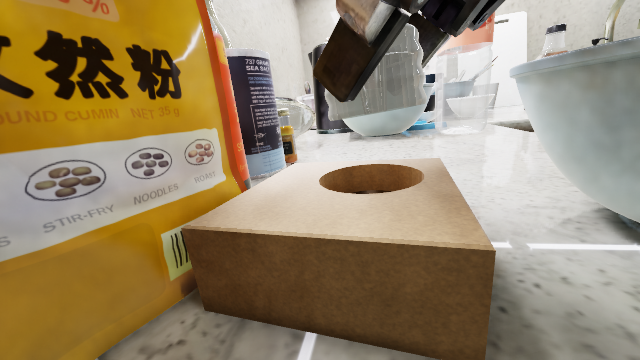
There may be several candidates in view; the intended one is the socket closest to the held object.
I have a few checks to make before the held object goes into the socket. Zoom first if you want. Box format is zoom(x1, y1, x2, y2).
zoom(270, 0, 500, 230)
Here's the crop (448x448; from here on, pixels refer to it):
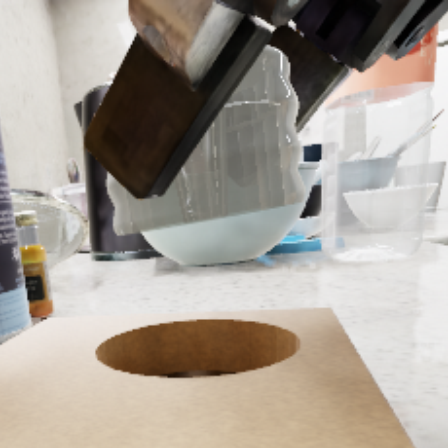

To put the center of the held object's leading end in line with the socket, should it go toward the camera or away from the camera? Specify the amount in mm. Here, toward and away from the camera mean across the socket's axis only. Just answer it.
toward, 16.1 mm

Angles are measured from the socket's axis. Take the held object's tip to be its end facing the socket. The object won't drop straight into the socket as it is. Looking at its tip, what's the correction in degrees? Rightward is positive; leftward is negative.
-5°

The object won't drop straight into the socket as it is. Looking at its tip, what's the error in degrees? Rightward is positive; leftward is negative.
+5°

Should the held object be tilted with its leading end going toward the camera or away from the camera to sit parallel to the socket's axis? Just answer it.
away

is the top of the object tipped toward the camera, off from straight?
no
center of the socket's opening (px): x=194, y=342
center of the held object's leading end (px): x=205, y=220
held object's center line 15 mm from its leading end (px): x=198, y=161
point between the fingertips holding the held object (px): x=175, y=178
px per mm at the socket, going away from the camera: 1.1
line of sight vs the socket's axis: 74°
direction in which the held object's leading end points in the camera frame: [0.18, 0.96, 0.23]
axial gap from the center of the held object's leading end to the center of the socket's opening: 29.4 mm
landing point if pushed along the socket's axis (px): x=210, y=326
